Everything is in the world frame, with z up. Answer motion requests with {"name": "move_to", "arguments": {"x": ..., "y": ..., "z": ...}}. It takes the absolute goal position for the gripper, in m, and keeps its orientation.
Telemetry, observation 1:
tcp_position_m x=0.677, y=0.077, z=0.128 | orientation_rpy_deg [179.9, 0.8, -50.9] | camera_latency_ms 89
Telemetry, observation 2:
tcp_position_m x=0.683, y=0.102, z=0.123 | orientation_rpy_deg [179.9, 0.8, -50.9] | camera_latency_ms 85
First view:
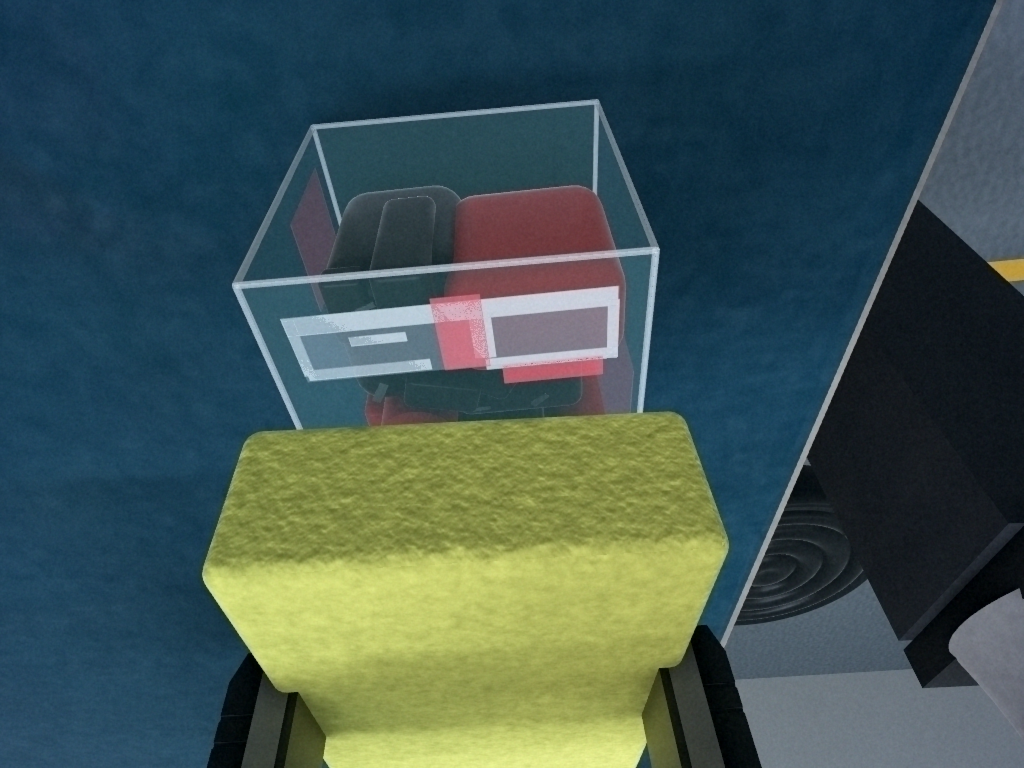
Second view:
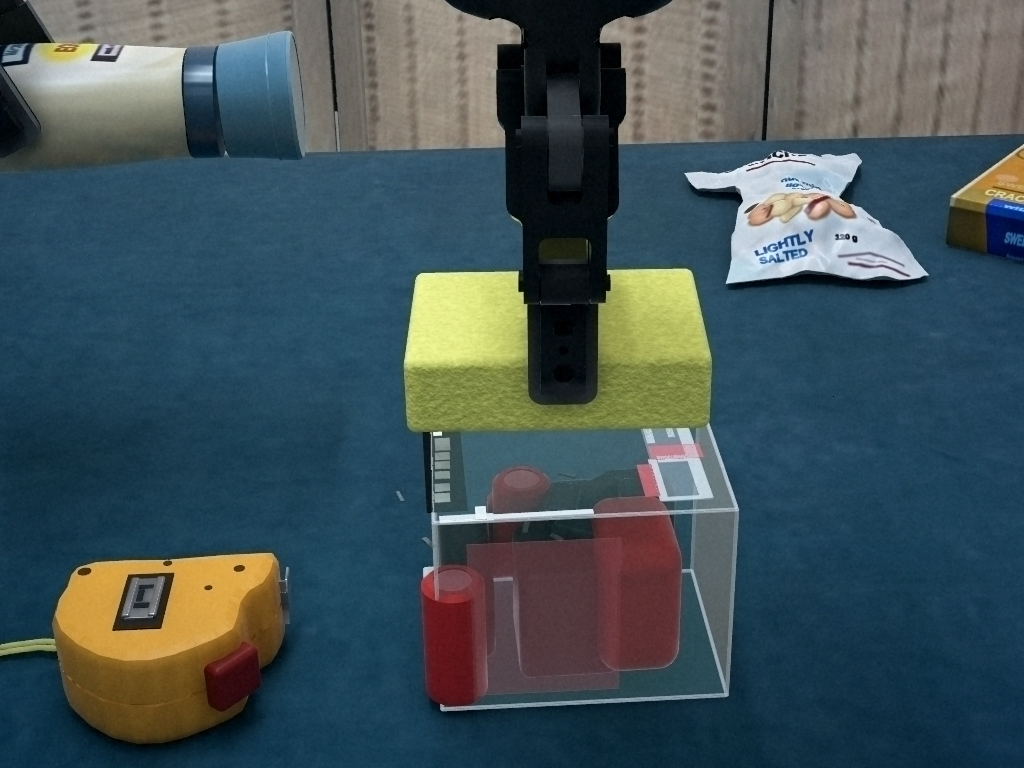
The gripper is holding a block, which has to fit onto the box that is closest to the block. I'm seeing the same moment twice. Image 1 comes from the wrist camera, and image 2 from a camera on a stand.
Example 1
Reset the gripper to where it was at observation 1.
{"name": "move_to", "arguments": {"x": 0.677, "y": 0.077, "z": 0.128}}
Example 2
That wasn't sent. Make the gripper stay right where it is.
{"name": "move_to", "arguments": {"x": 0.683, "y": 0.102, "z": 0.123}}
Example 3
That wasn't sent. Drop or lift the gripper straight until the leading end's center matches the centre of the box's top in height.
{"name": "move_to", "arguments": {"x": 0.683, "y": 0.102, "z": 0.094}}
